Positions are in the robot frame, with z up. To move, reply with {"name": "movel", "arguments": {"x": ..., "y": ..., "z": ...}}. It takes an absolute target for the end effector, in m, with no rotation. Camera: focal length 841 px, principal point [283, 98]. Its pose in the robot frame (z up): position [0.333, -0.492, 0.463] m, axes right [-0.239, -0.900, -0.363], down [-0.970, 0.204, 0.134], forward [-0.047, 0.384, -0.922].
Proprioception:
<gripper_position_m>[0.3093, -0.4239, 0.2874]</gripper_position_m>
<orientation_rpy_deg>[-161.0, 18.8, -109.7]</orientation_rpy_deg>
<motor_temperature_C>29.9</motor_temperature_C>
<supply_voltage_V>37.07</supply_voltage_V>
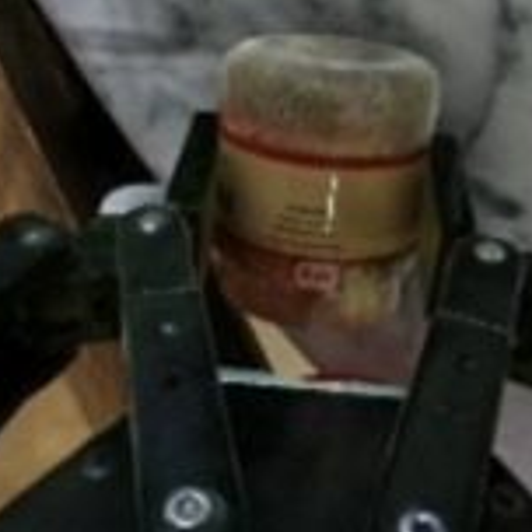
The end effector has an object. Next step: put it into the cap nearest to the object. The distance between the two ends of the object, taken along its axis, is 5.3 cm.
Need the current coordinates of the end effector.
[0.3093, -0.4239, 0.2874]
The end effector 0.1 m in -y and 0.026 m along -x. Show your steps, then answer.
Now at [0.3093, -0.4239, 0.2874]
Move by [-0.0260, -0.1000, 0.0000]
x: 0.3093 - 0.0260 = 0.2833
y: -0.4239 - 0.1000 = -0.5239
z: 0.2874 + 0.0000 = 0.2874
=> {"name": "movel", "arguments": {"x": 0.2833, "y": -0.5239, "z": 0.2874}}
